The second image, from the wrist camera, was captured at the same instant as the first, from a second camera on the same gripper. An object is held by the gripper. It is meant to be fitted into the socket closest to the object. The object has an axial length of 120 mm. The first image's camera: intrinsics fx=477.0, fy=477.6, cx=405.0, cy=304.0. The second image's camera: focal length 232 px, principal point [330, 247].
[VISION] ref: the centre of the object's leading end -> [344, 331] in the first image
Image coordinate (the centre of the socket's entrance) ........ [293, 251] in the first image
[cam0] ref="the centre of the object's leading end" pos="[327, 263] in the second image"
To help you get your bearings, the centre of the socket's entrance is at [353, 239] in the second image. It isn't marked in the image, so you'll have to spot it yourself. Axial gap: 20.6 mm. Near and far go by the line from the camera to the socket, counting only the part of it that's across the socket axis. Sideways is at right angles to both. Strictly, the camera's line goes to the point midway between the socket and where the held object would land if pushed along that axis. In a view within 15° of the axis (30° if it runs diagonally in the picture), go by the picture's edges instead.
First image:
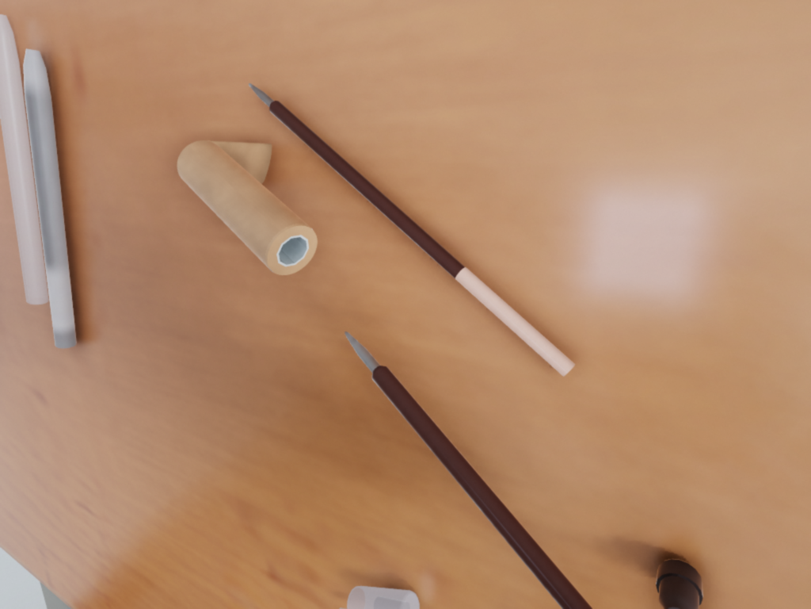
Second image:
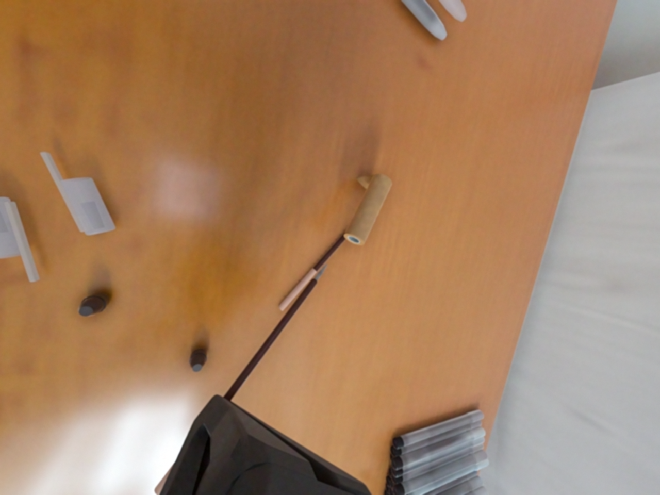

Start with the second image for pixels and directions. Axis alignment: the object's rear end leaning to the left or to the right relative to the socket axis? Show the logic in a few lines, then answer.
Leading end at [327, 263]
50 mm back along its center line: [268, 342]
If it were straight, that would be at [283, 351]
The difference has a component of 16.7 px to the left
At about 1.99 px/mm, that's 16.7 / 1.99 = 8.4 mm
Its rear end leans asin(8.4 / 50) = 10° that way, so its leading end points to the right
So: Left

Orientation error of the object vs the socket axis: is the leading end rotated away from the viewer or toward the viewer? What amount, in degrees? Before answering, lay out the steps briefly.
If it were straight, the object would be seen about 78° from end-on
It's seen about 77° from end-on
Its rear end leans 78 - 77 = 1° toward the viewer, so its leading end points away from the viewer
So: 1° away

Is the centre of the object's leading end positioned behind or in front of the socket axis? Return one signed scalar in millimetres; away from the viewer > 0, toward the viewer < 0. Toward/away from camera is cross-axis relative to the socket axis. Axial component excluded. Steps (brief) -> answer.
The second image: leading end at [327, 263], socket at [353, 239]
The first image: leading end at [344, 331], socket at [293, 251]
Let g be the gap along the axis, d the offset away from the second image's camera, and s the offset to the right in the second image
s ≈ -7.5 mm
In the second image it looks 18.5 mm out along the axis: 0.94 g + 0.34 d + 0.01 s = 18.5
In the first image it looks 4.8 mm across the axis (down is positive): -0.93 d - 0.37 s = 4.8
Solving: g = 20.5 mm, d = -2.2 mm
So: -2.2
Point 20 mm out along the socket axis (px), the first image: [347, 302]
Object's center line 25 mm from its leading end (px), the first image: [421, 422]
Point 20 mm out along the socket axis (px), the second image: [339, 269]
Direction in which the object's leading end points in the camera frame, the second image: [0.58, -0.76, 0.28]
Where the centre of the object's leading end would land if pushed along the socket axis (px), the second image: [342, 232]
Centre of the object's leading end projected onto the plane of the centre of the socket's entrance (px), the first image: [292, 278]

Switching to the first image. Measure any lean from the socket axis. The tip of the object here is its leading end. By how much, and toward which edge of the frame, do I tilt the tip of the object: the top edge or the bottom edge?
5° toward the bottom edge
